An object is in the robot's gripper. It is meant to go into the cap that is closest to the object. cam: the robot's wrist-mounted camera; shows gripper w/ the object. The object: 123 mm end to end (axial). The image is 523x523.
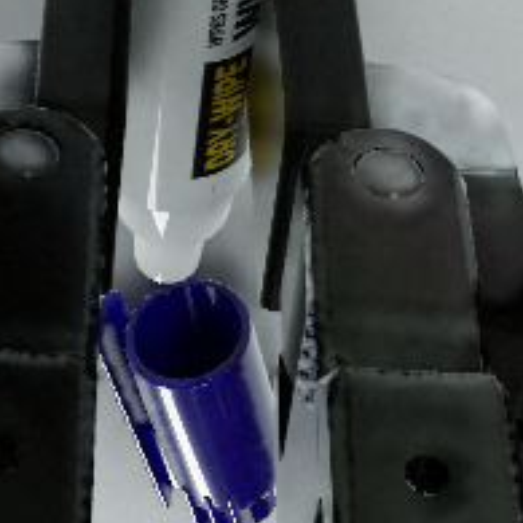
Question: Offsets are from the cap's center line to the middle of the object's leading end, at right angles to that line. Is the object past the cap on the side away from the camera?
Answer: No

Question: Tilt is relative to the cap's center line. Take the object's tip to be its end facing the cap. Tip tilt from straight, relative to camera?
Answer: 11° away from the camera.

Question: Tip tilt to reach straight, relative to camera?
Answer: 11° toward the camera.

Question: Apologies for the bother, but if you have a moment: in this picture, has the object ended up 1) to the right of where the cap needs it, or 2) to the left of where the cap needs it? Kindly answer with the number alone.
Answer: 2

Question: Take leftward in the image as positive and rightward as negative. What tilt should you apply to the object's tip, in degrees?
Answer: -12°

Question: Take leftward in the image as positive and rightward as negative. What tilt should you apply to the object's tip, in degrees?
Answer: -12°
